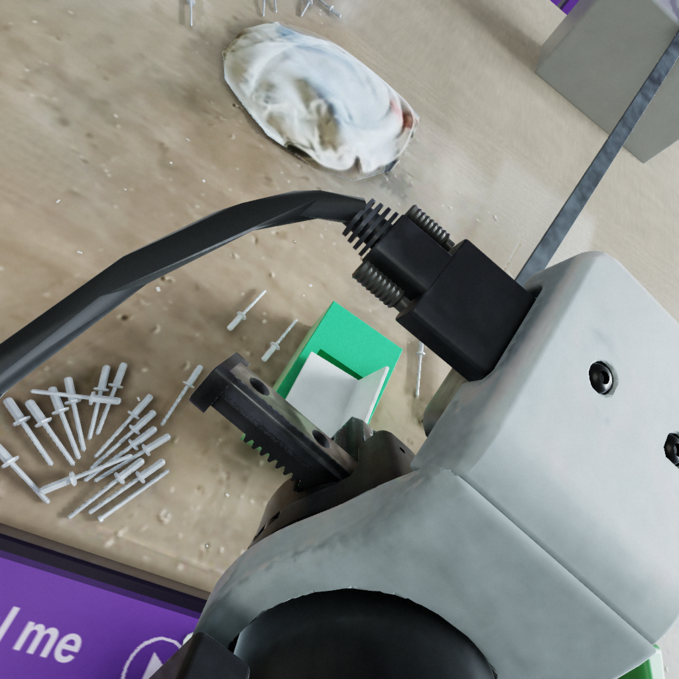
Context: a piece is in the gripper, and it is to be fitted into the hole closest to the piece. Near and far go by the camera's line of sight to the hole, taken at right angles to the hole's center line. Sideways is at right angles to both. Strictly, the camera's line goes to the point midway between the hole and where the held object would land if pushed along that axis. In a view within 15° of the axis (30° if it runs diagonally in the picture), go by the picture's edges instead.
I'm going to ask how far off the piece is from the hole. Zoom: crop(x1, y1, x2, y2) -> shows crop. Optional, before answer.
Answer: crop(230, 330, 410, 510)
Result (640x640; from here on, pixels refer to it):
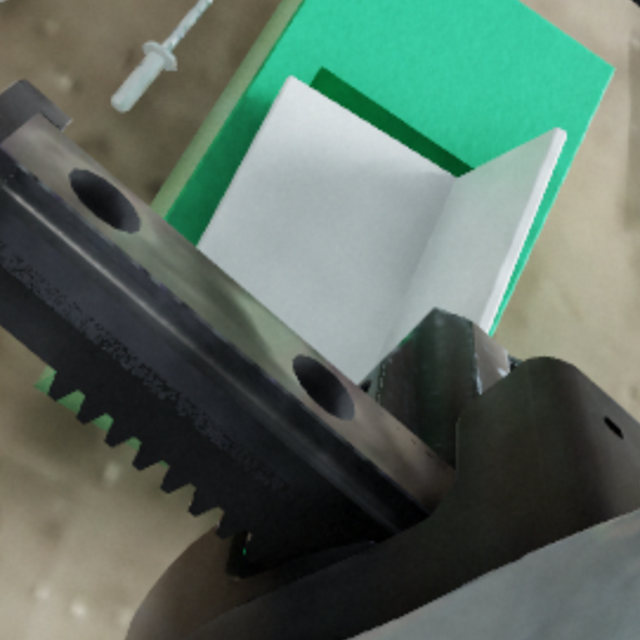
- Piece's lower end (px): [321, 245]
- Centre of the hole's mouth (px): [348, 229]
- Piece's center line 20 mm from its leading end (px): [371, 219]
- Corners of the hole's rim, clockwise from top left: [321, 65], [490, 180], [378, 406], [188, 285]
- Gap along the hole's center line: 4 mm
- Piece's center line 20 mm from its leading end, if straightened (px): [368, 217]
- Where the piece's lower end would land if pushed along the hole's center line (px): [312, 250]
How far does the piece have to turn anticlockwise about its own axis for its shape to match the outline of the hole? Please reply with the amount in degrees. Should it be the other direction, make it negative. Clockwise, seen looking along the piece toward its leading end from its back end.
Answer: -3
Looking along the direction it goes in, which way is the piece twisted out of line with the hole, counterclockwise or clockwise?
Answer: It's twisted 3° counterclockwise out of line.
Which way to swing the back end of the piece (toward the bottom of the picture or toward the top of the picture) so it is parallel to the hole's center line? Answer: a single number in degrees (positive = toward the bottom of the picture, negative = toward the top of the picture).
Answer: -1
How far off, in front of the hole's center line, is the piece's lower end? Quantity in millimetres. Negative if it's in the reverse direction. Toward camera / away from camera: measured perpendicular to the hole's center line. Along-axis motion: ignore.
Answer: +7
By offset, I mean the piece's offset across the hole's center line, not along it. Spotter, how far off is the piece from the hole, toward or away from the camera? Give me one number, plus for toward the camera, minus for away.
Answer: +7 mm
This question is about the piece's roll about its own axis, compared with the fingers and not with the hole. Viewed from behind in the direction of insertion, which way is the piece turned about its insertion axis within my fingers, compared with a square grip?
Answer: Anticlockwise
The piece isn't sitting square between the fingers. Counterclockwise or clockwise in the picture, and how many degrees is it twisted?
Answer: Counterclockwise, 10°
